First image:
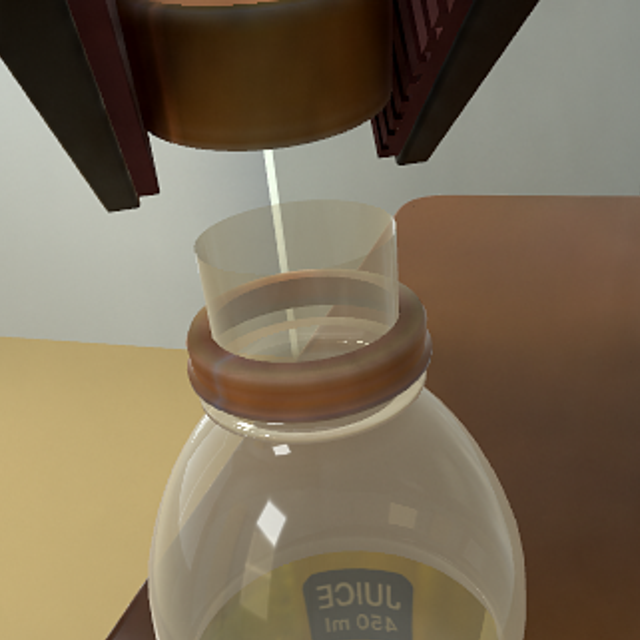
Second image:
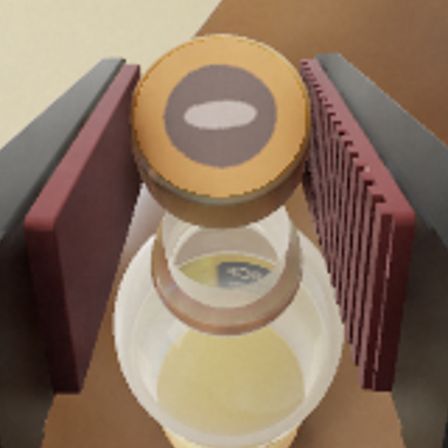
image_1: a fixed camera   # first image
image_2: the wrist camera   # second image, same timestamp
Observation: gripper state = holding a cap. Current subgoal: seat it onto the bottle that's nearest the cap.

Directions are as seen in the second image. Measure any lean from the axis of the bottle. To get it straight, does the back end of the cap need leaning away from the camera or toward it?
Away from the camera

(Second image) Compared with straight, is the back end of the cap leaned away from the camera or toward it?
Toward the camera

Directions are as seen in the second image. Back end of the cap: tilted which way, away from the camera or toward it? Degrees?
Toward the camera, 10°

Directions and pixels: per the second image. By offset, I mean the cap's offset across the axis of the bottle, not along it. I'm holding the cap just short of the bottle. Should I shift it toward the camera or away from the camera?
I should shift it toward the camera.

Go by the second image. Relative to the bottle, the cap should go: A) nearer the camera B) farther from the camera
A

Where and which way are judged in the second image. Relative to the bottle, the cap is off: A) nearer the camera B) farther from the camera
B
